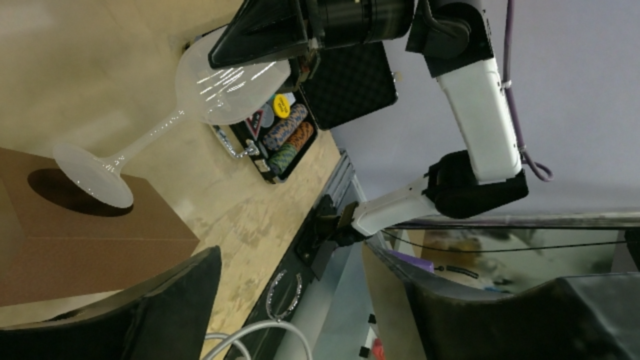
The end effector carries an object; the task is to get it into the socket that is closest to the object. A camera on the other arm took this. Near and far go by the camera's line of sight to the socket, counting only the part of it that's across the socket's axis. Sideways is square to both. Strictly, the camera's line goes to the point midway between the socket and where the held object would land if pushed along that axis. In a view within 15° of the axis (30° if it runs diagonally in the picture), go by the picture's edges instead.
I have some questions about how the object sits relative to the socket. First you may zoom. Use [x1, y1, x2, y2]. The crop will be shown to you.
[30, 0, 340, 310]
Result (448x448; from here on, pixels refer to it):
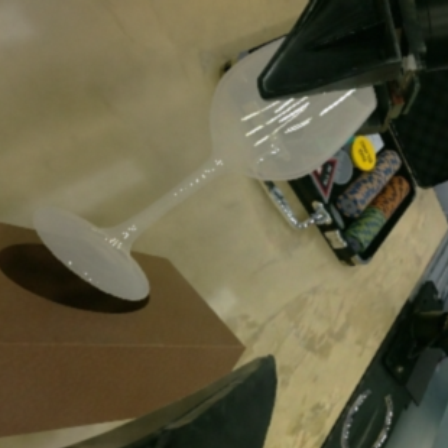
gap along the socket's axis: 15.2 mm
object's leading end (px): (94, 256)
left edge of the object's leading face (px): (34, 211)
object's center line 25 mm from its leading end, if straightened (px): (115, 221)
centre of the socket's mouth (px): (81, 277)

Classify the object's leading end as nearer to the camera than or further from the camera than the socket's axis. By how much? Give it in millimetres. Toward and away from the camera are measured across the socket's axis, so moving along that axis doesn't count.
0.0 mm

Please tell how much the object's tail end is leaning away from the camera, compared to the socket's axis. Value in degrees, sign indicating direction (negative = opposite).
1

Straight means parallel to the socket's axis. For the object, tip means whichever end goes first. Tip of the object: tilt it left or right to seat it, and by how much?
Right by 20°

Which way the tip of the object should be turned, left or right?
It should be turned to the right.
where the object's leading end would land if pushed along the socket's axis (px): (81, 277)
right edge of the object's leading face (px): (144, 294)
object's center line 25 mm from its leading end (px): (129, 230)
